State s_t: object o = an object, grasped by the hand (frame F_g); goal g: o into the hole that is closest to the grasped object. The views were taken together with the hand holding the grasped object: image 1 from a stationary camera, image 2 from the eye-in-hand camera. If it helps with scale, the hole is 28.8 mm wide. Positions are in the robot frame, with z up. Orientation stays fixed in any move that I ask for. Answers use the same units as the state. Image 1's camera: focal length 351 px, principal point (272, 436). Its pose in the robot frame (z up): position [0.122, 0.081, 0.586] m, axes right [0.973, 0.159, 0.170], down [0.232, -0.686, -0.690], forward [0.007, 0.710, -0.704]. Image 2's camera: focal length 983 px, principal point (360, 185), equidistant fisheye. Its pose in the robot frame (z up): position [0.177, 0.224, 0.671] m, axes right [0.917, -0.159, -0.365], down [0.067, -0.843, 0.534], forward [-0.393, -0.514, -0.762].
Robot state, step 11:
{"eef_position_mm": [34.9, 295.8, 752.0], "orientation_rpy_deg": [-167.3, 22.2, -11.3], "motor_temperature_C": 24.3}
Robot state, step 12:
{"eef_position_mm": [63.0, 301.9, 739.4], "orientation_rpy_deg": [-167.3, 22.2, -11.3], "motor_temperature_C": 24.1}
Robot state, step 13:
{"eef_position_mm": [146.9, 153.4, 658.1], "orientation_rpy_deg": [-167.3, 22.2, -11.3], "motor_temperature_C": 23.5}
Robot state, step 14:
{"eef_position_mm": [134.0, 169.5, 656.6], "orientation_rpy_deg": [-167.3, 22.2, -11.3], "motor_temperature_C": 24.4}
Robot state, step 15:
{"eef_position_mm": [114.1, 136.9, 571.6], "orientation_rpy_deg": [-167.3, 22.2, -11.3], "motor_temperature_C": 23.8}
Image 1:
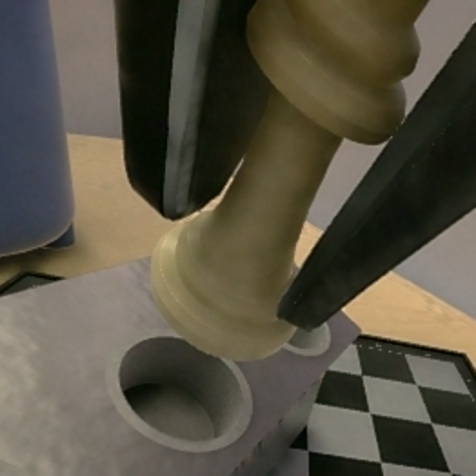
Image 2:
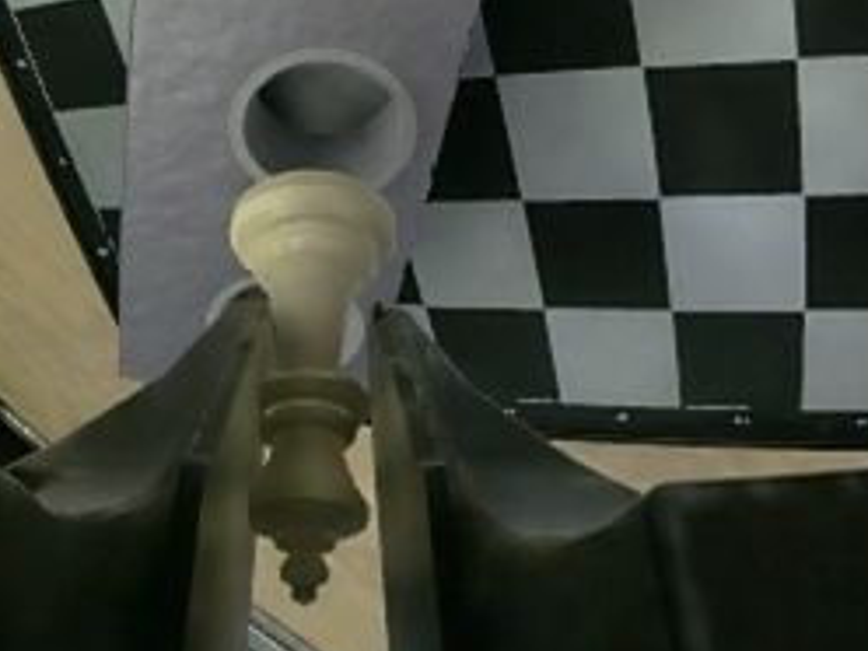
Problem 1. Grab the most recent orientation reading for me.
[-167.3, 22.2, -11.3]
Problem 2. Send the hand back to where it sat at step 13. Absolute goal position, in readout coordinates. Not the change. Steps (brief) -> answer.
Now at [114.1, 136.9, 571.6]
Move by [32.8, 16.5, 86.5]
x: 114.1 + 32.8 = 146.9
y: 136.9 + 16.5 = 153.4
z: 571.6 + 86.5 = 658.1
Answer: [146.9, 153.4, 658.1]
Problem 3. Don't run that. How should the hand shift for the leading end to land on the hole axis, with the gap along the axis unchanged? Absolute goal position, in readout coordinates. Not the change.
[115.0, 137.0, 571.2]
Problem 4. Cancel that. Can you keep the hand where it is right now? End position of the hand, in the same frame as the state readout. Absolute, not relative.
[114.1, 136.9, 571.6]
